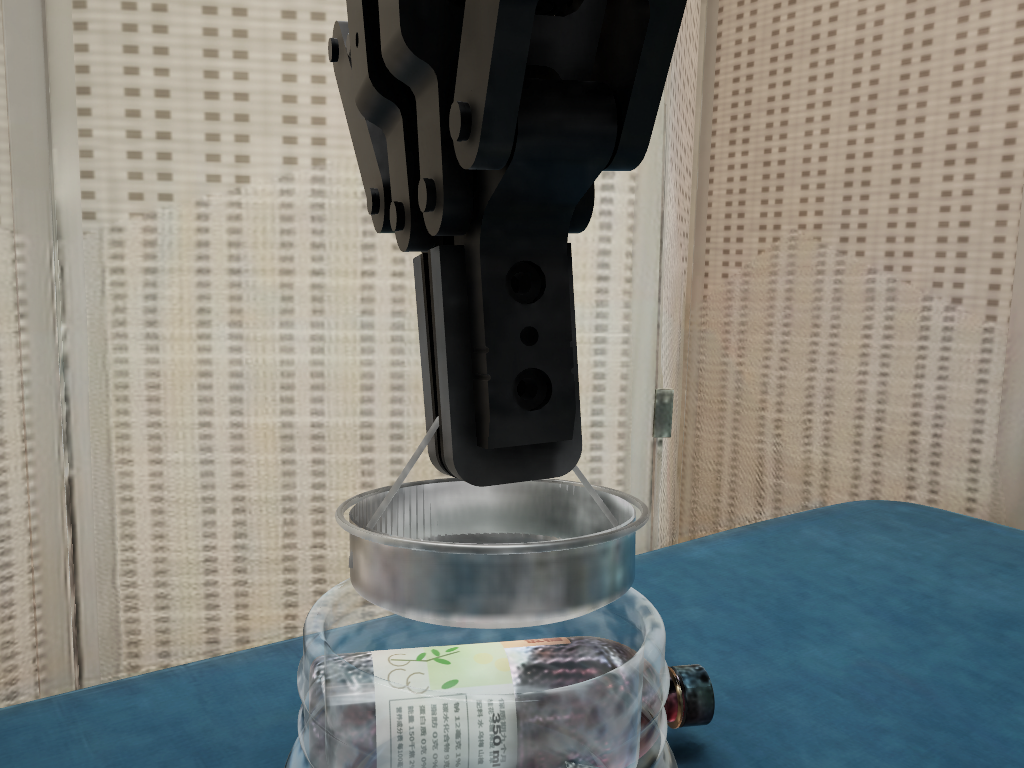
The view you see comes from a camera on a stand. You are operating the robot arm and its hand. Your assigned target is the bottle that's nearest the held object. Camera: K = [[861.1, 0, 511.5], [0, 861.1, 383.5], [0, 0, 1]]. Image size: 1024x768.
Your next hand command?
Tilt the held object's back end 4.0° closer to the camera, pivoting on its leading end. Then slide it straight in.
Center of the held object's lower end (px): (493, 586)
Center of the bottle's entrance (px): (485, 611)
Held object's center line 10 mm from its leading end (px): (493, 527)
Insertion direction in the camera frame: [-0.02, 0.99, 0.15]
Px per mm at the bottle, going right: 6.0
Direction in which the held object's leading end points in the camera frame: [0.00, 1.00, 0.08]
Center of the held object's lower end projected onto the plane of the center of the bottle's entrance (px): (492, 612)
